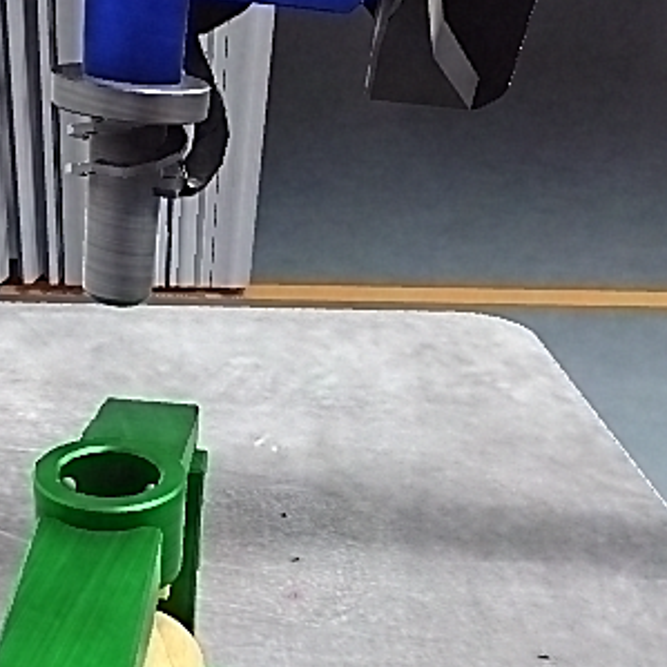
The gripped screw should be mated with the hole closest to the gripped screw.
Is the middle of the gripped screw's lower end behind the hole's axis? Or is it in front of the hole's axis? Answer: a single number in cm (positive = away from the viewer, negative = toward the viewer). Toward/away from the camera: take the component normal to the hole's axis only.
0.3
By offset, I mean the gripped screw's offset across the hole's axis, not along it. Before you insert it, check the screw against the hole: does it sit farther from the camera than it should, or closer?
Farther
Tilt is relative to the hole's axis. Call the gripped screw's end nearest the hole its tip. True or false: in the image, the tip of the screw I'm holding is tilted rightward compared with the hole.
False
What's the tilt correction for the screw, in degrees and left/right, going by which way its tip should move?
4° right
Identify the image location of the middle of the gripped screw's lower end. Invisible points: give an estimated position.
(116, 298)
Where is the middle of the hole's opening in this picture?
(109, 470)
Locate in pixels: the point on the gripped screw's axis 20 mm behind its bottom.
(126, 159)
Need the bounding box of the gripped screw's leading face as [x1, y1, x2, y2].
[82, 287, 151, 310]
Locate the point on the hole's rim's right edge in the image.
(162, 471)
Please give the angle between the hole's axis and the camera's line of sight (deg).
64
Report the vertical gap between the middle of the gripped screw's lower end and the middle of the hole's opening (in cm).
2.9
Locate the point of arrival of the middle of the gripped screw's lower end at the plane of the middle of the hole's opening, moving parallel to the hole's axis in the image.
(116, 463)
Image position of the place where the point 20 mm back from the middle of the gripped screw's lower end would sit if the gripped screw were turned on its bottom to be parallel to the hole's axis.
(117, 159)
